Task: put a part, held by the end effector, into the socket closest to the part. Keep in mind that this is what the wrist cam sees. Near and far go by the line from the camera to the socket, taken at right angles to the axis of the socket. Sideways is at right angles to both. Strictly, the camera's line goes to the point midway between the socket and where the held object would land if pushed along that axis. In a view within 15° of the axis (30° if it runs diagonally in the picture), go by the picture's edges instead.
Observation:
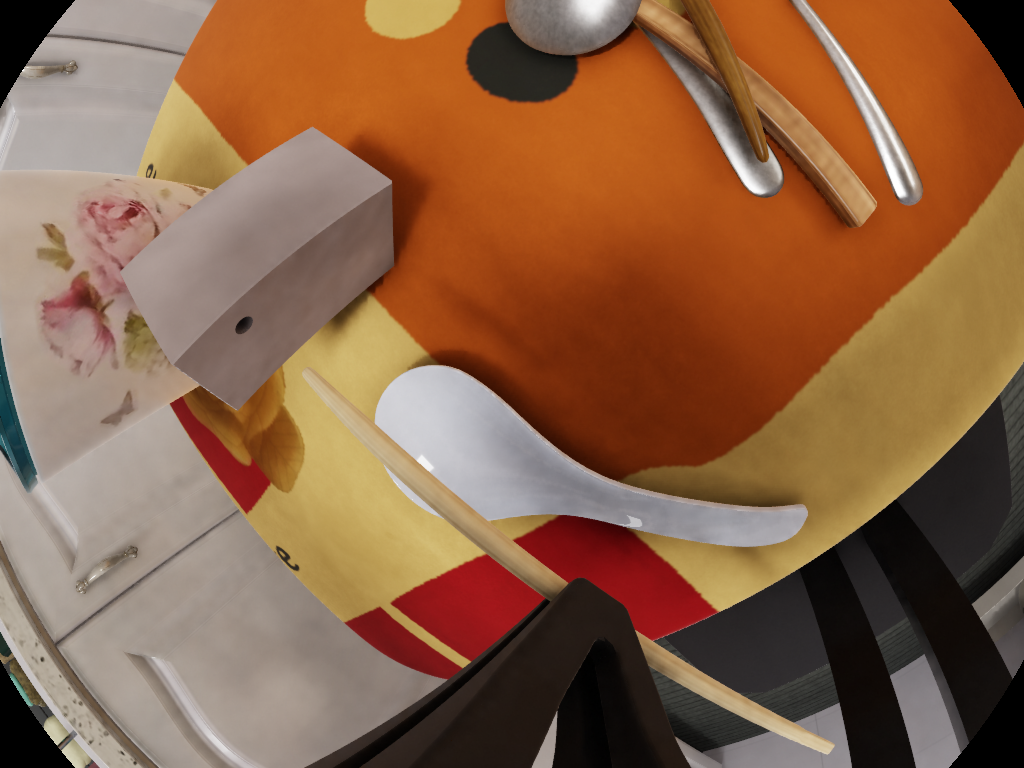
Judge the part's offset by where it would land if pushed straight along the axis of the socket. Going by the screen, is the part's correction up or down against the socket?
The correction is down on the screen.
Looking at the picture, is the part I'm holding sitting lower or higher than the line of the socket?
higher
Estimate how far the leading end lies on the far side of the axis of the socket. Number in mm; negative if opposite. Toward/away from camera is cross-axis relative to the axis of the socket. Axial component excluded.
-2.6
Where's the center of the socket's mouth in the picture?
[244, 325]
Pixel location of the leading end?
[305, 370]
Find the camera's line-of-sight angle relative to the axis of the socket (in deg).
54
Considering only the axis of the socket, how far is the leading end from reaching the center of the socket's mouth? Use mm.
21.7 mm
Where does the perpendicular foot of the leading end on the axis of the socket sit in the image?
[297, 386]
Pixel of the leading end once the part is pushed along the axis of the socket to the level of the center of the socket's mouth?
[250, 309]
